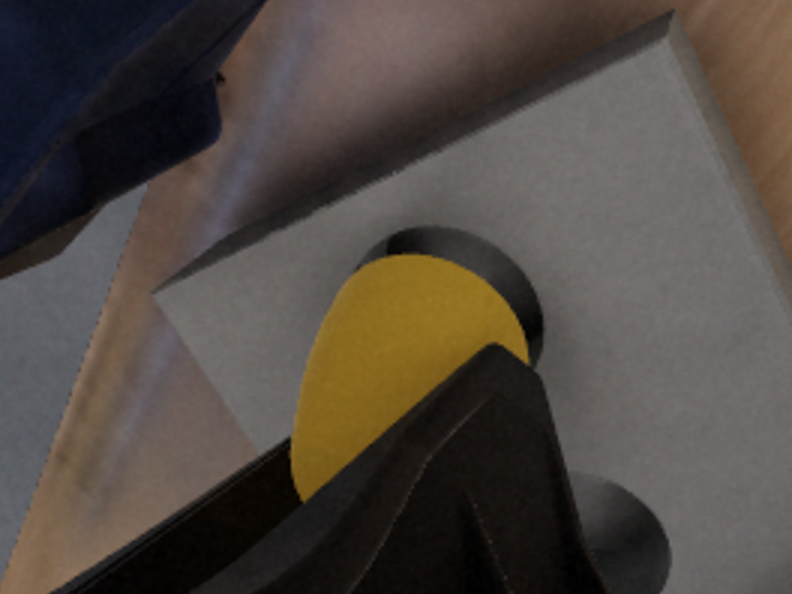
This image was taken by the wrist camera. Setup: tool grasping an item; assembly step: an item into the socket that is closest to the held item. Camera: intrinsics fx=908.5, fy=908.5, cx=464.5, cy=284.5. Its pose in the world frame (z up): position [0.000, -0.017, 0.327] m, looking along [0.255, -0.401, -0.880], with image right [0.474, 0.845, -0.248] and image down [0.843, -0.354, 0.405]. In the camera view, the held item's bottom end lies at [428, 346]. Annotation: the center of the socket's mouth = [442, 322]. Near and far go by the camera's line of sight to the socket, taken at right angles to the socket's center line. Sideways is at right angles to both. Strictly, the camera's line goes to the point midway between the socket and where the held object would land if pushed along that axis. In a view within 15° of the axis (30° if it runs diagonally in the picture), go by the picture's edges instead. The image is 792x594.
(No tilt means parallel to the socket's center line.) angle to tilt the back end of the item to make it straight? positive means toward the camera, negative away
+4°

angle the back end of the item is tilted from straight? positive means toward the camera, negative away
-4°

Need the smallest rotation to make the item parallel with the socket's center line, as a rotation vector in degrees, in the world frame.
[-4, -2, 0]

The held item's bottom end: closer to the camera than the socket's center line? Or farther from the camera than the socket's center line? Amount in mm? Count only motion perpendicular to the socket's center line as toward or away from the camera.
Closer, 0.5 mm

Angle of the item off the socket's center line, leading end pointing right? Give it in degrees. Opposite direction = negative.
1

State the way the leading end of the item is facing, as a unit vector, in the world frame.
[-0.03, 0.07, -1.00]
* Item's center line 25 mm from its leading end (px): [368, 440]
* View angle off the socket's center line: 31°
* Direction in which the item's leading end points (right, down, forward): [0.29, -0.45, 0.84]
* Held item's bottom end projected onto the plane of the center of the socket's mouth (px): [444, 320]
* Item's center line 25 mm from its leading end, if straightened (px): [375, 433]
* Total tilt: 4°
